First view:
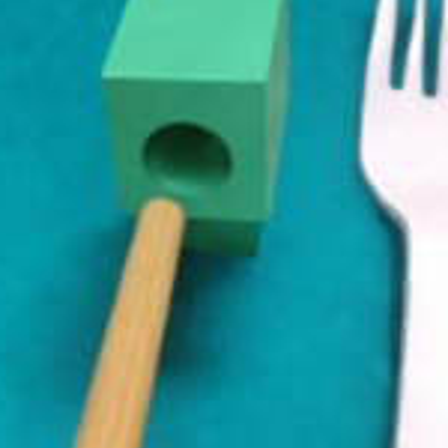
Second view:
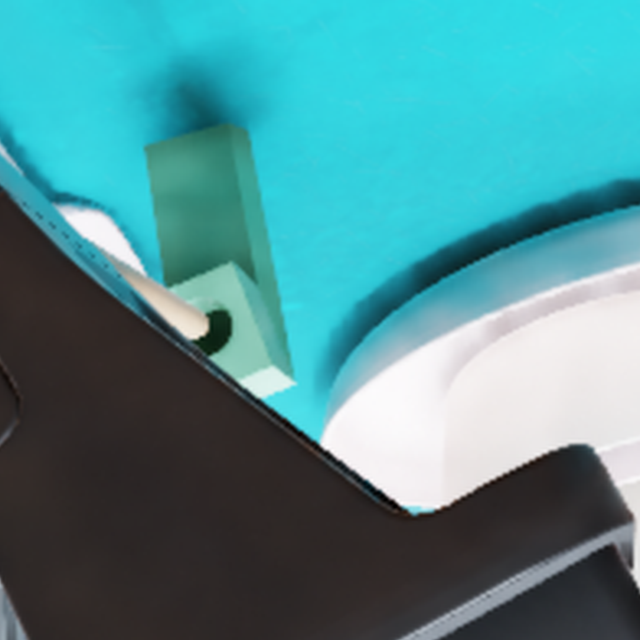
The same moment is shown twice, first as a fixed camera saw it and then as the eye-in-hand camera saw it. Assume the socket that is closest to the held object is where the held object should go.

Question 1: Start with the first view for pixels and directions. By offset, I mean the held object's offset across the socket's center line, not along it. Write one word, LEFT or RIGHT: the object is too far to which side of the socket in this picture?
LEFT
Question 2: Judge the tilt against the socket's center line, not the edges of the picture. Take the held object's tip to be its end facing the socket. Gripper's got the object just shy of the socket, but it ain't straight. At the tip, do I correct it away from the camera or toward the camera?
Toward
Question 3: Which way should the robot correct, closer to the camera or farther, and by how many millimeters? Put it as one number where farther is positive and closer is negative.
+1.6 mm
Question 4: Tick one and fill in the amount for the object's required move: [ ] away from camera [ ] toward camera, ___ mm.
Away from camera, 1.6 mm
